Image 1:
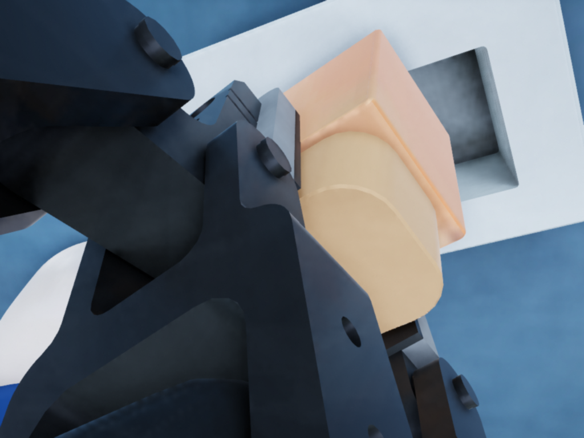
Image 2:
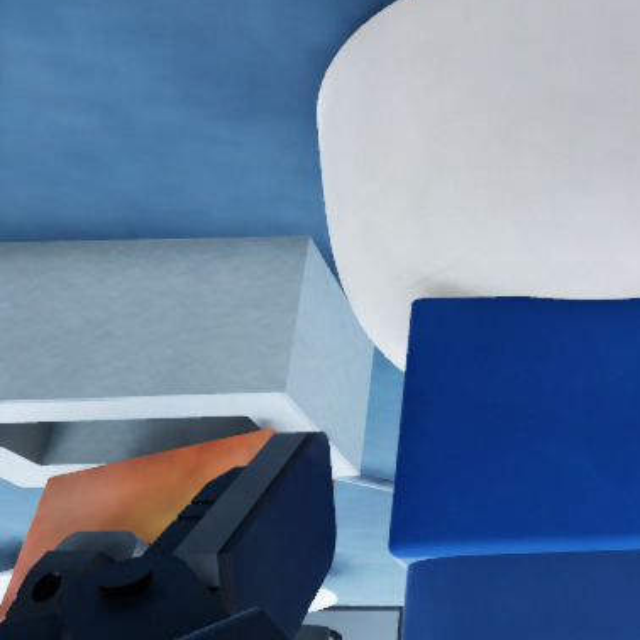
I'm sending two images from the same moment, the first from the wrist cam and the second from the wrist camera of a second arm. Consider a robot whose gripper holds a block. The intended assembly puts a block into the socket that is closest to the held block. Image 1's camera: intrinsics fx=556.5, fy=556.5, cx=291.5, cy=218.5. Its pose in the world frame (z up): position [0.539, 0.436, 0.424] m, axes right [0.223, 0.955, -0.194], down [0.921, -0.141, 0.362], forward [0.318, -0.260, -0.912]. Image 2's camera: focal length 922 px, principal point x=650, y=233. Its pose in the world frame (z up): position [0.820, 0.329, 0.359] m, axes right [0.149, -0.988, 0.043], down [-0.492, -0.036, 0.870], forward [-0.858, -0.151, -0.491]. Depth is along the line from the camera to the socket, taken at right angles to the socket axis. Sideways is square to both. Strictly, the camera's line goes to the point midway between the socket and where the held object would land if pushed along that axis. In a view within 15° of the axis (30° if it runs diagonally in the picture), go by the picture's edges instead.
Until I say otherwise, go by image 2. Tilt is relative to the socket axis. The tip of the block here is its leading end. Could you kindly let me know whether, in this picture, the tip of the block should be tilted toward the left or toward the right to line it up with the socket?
The tip should be tilted toward the left.
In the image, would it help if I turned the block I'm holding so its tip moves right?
No
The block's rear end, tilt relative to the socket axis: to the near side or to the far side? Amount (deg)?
12° to the near side
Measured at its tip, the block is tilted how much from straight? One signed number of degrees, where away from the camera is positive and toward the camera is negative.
+12°
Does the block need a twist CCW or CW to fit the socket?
It needs a 15° twist CW.
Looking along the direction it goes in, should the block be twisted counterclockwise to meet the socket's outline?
No.
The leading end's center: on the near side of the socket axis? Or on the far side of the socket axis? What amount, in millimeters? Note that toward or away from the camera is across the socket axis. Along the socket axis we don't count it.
1 mm to the far side
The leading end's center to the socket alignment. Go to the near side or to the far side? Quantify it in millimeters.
1 mm to the near side
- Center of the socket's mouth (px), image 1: x=368, y=158
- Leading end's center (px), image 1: x=305, y=152
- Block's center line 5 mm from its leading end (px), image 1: x=302, y=162
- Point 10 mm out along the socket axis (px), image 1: x=365, y=168
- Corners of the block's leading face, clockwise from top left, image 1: x=175, y=166, x=379, y=27, x=450, y=138, x=249, y=247
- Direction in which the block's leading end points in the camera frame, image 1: [0.15, -0.56, 0.82]
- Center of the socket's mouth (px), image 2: x=137, y=441
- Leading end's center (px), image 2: x=196, y=480
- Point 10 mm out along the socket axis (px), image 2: x=127, y=481
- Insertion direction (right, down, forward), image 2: [-0.04, -0.87, 0.49]
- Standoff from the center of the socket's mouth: 8 mm
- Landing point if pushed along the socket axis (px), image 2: x=202, y=448
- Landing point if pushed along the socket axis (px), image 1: x=310, y=144
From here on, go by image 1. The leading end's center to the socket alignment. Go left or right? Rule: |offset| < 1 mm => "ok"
Right
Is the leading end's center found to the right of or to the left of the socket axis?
Left
